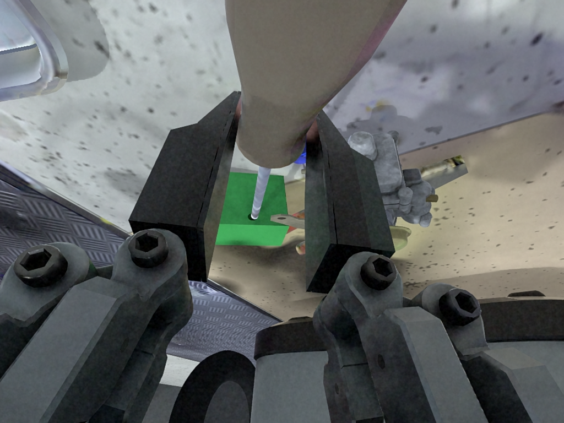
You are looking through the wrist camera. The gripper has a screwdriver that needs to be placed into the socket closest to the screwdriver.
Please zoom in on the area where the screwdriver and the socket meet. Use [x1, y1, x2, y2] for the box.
[210, 180, 310, 280]
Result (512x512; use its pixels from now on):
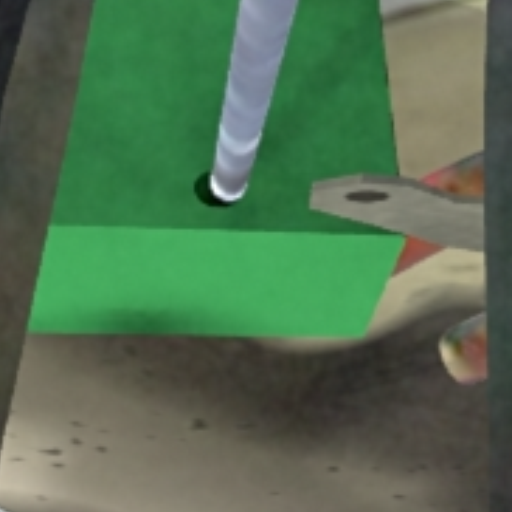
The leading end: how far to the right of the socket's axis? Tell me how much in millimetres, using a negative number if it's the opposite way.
+1.6
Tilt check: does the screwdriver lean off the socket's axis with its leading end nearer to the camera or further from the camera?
further
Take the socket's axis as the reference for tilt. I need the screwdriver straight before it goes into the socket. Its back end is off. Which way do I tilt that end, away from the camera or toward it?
Away from the camera.
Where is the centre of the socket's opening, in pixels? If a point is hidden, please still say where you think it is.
(217, 189)
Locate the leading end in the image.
(228, 183)
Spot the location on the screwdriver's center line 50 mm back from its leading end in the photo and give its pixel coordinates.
(254, 105)
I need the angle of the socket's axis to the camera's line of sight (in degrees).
33°
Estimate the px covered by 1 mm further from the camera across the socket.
5.4
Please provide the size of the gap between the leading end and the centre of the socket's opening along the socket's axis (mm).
2.0 mm
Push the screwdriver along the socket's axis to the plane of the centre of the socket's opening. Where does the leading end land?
(227, 190)
